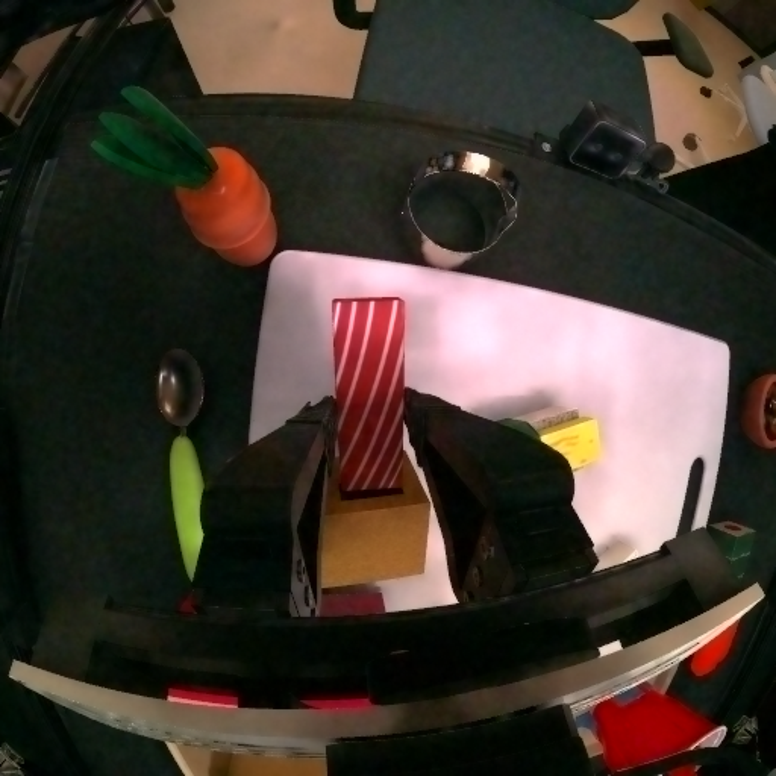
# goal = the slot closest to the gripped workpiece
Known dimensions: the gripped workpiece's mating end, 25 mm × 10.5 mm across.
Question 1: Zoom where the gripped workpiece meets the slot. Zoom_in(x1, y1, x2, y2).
zoom_in(190, 250, 510, 570)
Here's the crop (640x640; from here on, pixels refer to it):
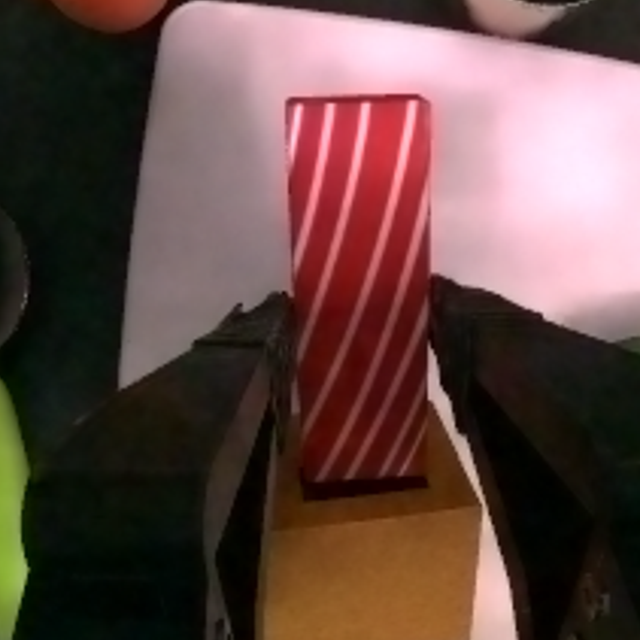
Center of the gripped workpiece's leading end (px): [363, 466]
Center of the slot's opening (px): [362, 477]
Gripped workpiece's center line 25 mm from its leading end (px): [361, 361]
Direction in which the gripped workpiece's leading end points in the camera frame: [0.00, 0.94, 0.35]
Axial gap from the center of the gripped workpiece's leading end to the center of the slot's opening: 3 mm
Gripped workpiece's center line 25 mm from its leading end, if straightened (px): [361, 363]
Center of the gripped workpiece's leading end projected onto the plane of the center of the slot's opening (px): [363, 476]
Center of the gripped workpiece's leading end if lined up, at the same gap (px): [362, 468]

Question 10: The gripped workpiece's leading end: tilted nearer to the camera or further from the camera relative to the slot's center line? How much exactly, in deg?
Nearer, 2 deg

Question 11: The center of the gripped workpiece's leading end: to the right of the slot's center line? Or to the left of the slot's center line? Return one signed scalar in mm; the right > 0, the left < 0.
0
